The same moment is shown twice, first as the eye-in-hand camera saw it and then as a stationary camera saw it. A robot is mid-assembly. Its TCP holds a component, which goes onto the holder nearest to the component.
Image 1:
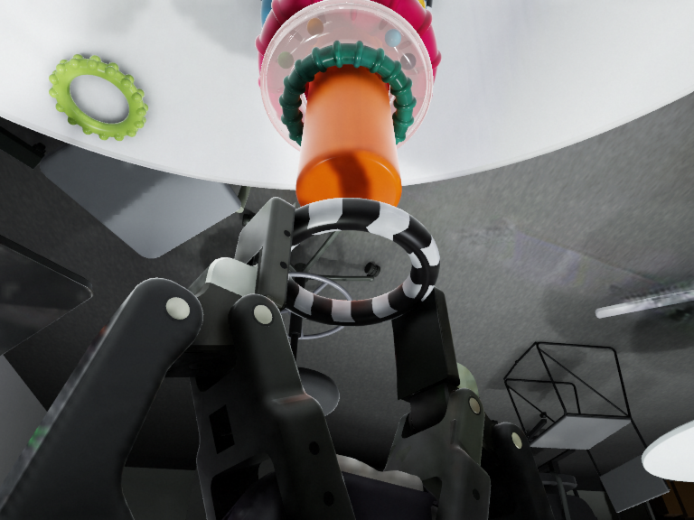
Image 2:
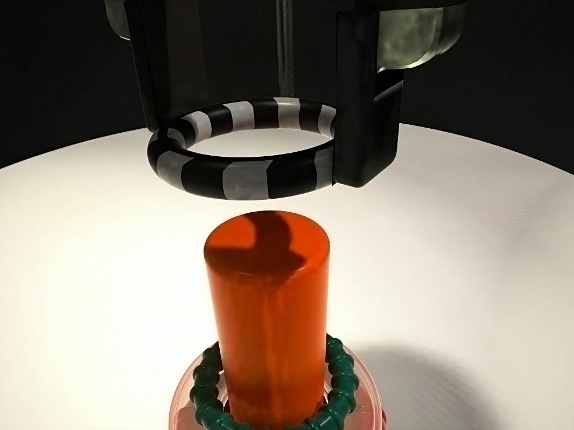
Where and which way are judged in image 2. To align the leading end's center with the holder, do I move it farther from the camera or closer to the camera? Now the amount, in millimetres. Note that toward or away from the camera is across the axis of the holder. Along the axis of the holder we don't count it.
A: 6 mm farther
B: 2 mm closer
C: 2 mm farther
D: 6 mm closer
C

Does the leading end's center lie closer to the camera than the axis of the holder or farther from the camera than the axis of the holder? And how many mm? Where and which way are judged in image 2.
Closer, 2 mm

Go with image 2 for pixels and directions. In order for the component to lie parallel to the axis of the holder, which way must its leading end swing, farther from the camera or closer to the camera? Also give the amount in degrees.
0°
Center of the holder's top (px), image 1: (348, 197)
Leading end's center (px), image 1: (348, 257)
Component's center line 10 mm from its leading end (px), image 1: (348, 280)
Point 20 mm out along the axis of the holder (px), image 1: (348, 235)
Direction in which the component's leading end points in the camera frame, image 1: [0.01, -0.76, 0.65]
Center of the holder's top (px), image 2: (266, 236)
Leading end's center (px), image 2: (260, 157)
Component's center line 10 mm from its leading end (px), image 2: (258, 123)
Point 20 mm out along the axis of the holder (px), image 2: (262, 180)
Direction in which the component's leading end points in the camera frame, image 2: [0.04, 0.87, 0.49]
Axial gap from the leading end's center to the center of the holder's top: 28 mm
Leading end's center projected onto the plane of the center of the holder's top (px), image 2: (265, 240)
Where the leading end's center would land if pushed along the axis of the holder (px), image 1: (348, 201)
